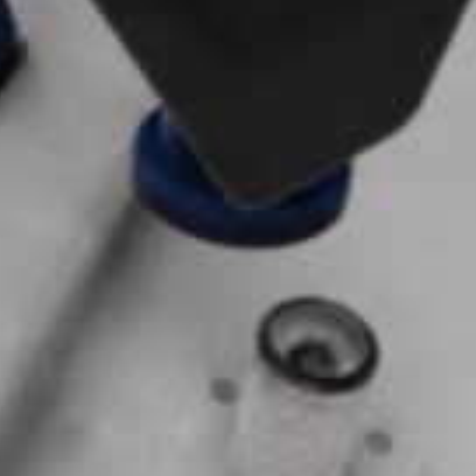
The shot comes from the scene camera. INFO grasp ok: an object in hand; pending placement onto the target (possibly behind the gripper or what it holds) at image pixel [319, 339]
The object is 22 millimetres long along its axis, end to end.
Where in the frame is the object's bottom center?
[238, 186]
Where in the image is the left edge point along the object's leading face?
[132, 165]
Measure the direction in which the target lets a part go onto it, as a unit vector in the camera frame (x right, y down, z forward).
[-0.15, 0.80, 0.58]
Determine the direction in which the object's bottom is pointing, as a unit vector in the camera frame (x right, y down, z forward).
[-0.12, 0.88, 0.46]
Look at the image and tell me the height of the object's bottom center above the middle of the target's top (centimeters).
0.91 cm
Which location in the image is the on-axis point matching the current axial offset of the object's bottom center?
[346, 244]
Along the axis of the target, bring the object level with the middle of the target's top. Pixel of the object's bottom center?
[218, 282]
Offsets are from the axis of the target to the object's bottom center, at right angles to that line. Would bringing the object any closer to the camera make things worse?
No
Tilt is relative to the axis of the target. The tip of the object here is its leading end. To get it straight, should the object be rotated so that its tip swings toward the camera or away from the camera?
Away from the camera
